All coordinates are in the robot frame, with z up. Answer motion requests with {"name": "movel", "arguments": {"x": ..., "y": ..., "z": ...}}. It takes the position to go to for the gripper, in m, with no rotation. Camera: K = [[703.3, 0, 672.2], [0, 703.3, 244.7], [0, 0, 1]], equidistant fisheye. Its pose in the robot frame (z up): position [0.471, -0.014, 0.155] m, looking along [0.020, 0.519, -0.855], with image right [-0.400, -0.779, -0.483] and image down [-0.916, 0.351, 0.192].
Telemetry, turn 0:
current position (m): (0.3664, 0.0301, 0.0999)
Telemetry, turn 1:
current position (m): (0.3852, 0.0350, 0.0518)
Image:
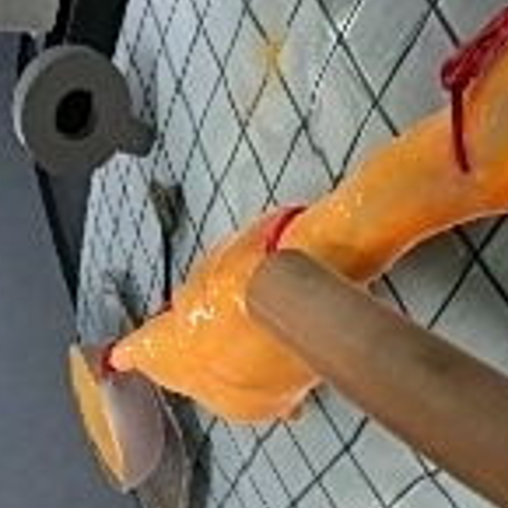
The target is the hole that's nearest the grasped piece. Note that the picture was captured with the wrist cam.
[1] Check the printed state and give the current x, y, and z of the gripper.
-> (0.3852, 0.0350, 0.0518)
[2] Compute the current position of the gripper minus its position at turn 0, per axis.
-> (0.0188, 0.0049, -0.0481)
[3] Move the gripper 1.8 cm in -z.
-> {"name": "movel", "arguments": {"x": 0.3852, "y": 0.0350, "z": 0.0338}}
